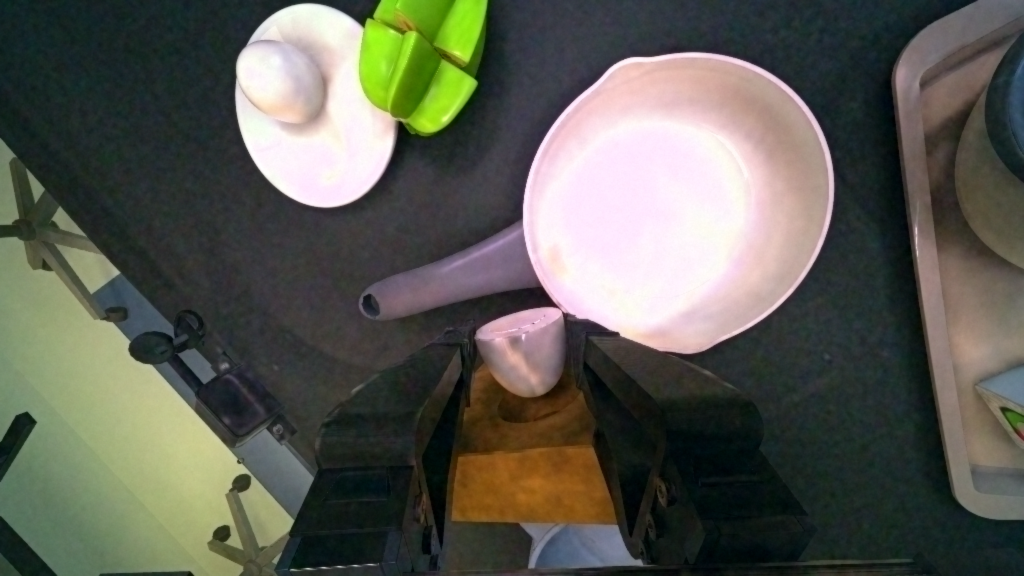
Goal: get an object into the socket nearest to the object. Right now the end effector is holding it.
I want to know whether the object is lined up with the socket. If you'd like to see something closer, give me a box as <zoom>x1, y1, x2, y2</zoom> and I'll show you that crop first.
<zoom>470, 310, 620, 460</zoom>
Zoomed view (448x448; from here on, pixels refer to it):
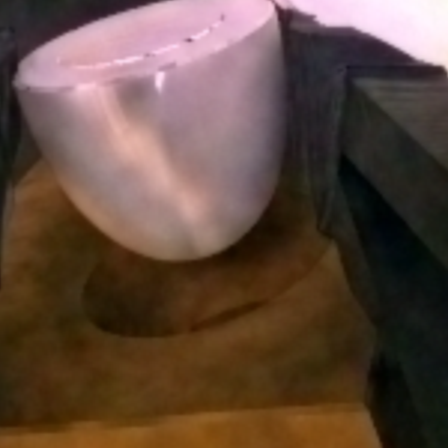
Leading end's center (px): (201, 247)
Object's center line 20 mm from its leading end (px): (162, 110)
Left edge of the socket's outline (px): (81, 303)
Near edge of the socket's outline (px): (229, 320)
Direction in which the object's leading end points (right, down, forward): [0.27, 0.95, 0.14]
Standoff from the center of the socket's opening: 2.1 mm
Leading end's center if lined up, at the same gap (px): (200, 242)
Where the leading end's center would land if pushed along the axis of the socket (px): (206, 260)
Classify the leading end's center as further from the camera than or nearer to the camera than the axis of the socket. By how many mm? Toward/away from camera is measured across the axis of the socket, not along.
1.5 mm nearer
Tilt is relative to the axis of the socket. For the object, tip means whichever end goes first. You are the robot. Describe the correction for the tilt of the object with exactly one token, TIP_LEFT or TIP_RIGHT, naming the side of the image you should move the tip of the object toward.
TIP_RIGHT
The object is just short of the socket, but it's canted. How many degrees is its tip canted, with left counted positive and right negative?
+4°
